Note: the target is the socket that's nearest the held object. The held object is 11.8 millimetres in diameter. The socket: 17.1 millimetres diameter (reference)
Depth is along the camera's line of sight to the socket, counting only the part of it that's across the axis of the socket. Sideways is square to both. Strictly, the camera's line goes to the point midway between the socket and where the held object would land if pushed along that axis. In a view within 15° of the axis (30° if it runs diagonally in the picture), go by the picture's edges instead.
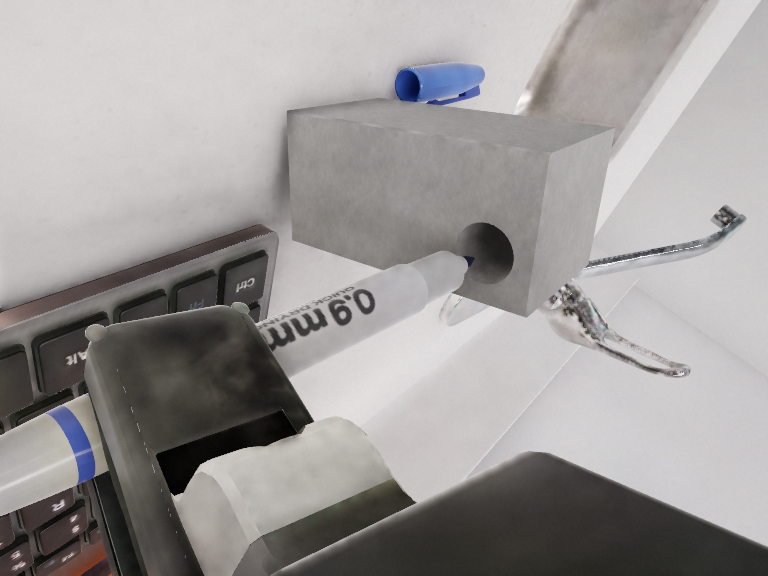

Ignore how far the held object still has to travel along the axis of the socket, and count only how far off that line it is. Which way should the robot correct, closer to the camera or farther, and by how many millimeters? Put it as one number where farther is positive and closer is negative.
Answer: -2 mm
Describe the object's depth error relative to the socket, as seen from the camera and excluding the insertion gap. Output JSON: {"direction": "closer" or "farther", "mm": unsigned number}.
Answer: {"direction": "farther", "mm": 2}
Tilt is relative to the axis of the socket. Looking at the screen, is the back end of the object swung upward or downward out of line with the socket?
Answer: upward
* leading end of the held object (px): [473, 258]
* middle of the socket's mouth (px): [483, 253]
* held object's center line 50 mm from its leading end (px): [347, 316]
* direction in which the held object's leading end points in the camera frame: [0.62, -0.27, 0.74]
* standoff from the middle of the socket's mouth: 3 mm
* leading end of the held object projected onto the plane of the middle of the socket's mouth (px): [478, 255]
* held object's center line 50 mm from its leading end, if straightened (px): [350, 331]
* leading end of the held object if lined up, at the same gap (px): [479, 256]
